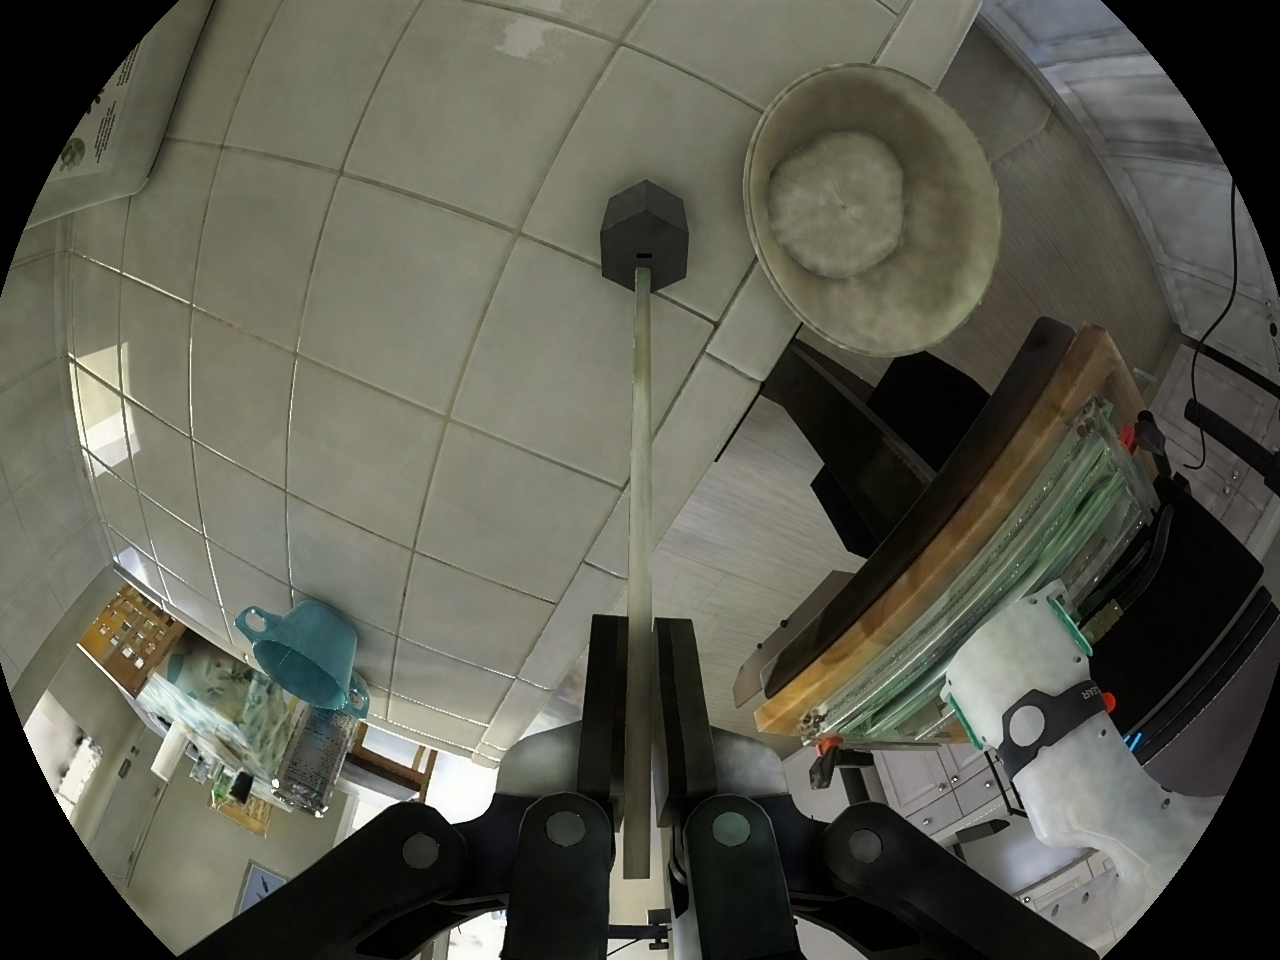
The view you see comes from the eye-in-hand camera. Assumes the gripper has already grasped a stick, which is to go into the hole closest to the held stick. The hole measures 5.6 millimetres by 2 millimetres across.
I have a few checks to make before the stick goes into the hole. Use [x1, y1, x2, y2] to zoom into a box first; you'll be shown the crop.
[590, 230, 690, 330]
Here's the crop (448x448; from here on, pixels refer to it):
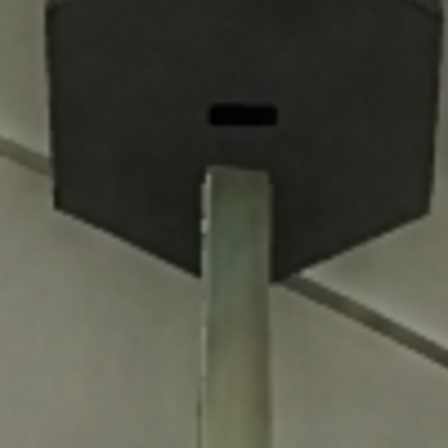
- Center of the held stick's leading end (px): (237, 175)
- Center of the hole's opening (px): (242, 115)
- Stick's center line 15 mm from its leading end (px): (236, 283)
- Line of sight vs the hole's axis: 25°
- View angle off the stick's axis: 32°
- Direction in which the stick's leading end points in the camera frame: [0.01, -0.86, 0.52]
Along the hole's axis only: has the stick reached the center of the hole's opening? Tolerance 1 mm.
No
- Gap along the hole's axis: 6.5 mm
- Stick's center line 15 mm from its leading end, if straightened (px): (233, 265)
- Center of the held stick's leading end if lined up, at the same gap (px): (241, 149)
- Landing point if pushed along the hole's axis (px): (238, 140)
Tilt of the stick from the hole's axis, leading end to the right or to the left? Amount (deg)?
1° left
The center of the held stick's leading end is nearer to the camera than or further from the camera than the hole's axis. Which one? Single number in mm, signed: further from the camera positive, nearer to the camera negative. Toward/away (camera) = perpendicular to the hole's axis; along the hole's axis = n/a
2.3
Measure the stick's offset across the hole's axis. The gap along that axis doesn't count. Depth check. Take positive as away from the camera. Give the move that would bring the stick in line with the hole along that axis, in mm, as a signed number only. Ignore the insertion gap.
-2.3
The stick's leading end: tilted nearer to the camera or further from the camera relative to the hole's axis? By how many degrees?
6° nearer
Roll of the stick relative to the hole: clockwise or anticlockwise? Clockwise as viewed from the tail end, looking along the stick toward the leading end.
Clockwise
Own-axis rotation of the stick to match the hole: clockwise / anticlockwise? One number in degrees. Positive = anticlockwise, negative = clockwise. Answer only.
8
